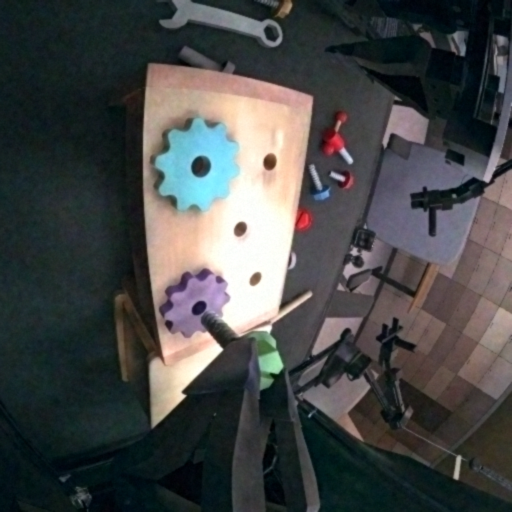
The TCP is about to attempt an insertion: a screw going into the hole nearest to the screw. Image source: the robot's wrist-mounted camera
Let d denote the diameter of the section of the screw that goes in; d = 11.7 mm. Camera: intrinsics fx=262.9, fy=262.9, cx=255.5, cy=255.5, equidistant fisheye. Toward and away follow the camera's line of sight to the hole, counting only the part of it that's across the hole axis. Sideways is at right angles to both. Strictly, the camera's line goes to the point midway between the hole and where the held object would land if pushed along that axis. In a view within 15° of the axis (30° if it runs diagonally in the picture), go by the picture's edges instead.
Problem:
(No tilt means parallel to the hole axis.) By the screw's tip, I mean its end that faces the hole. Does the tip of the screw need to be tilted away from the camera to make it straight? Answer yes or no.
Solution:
no

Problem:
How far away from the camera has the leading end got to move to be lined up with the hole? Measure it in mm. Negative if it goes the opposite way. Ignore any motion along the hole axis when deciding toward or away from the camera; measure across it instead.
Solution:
7

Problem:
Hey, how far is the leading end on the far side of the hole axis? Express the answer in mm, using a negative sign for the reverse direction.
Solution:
-7

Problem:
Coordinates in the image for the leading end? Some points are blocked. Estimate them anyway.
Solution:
(207, 317)

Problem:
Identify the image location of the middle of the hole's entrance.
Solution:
(199, 308)

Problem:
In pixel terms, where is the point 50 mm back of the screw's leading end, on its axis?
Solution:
(252, 363)

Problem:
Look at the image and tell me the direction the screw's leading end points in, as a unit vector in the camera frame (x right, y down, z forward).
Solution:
[-0.57, -0.29, 0.77]

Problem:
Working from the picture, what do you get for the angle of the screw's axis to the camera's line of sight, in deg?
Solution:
39°

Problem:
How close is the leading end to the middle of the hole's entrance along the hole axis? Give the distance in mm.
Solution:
17 mm

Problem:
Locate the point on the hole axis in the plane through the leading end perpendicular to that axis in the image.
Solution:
(212, 322)

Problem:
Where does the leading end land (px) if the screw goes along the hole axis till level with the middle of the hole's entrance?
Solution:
(194, 302)
